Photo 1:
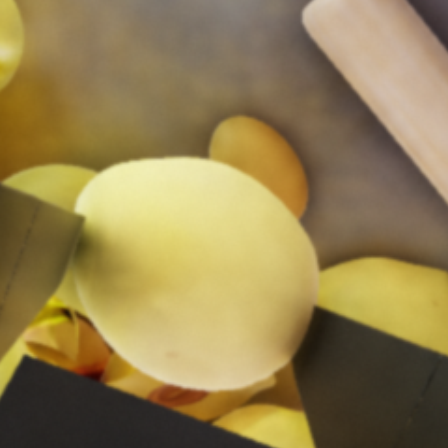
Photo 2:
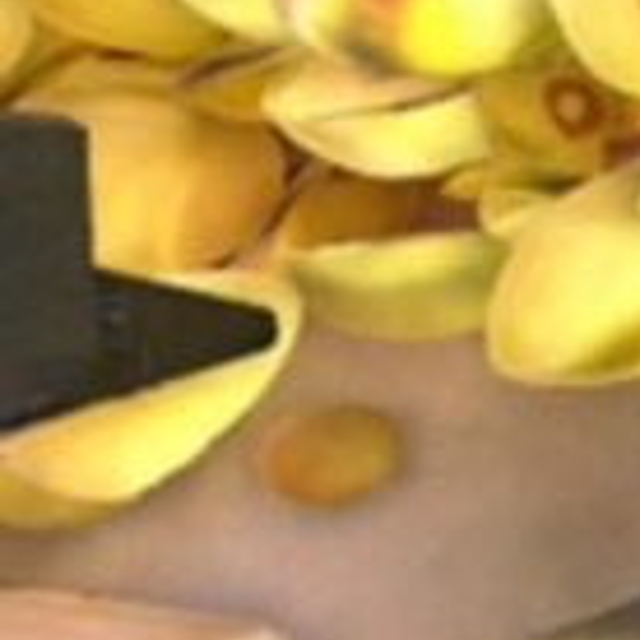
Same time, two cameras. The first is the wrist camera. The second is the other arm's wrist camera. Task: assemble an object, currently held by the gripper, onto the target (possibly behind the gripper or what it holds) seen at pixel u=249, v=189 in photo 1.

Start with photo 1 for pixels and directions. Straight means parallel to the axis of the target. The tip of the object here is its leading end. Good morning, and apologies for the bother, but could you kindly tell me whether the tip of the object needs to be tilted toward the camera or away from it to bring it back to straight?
Away

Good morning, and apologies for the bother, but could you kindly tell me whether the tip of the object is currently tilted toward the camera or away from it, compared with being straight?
Toward

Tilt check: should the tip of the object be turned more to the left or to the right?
right

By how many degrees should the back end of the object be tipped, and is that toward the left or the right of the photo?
11.9°, toward the left.

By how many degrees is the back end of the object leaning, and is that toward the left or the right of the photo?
11.9°, toward the right.

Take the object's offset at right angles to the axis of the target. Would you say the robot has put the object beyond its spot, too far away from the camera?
Yes

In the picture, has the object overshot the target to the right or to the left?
It has overshot to the left.

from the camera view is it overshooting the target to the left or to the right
to the left
